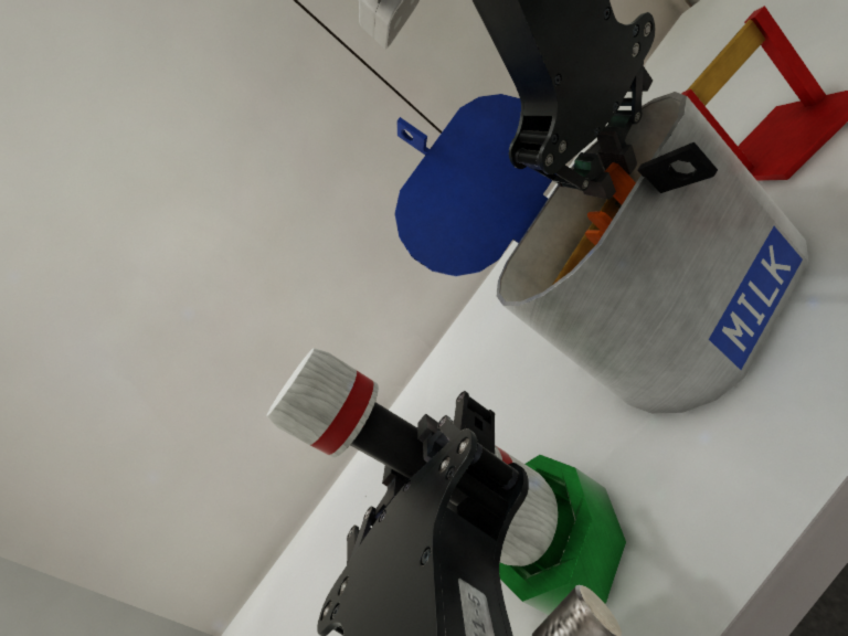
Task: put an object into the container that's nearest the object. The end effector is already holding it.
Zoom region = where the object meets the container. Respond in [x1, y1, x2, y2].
[150, 206, 580, 636]
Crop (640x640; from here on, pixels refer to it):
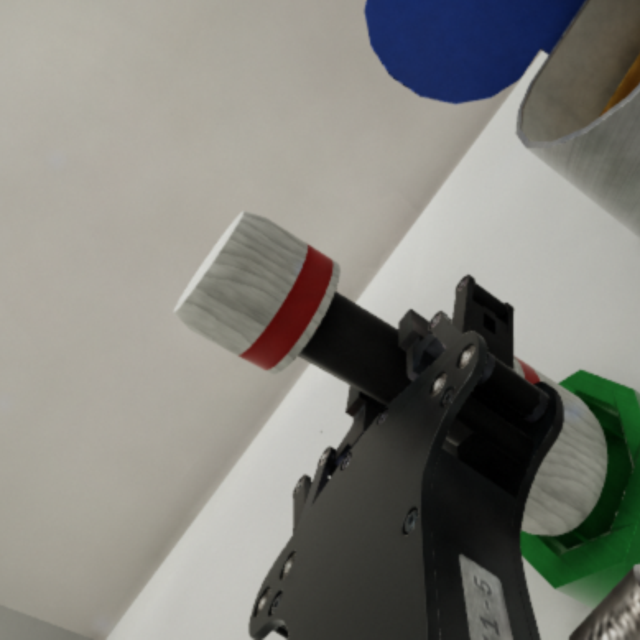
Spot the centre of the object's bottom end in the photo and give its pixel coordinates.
(556, 464)
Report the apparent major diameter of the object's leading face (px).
137 px
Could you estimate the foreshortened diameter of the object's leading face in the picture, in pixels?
94 px
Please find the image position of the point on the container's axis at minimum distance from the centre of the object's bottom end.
(551, 455)
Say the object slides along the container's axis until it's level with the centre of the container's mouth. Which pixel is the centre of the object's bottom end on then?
(574, 474)
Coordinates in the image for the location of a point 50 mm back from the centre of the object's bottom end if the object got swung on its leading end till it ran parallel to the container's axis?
(460, 406)
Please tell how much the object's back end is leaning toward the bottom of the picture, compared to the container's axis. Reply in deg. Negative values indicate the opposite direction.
0
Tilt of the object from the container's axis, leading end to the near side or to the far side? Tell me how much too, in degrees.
far side, 1 deg
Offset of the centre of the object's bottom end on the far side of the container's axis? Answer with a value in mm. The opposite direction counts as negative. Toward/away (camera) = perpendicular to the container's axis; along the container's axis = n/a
-4
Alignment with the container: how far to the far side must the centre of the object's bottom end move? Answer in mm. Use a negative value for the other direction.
+4
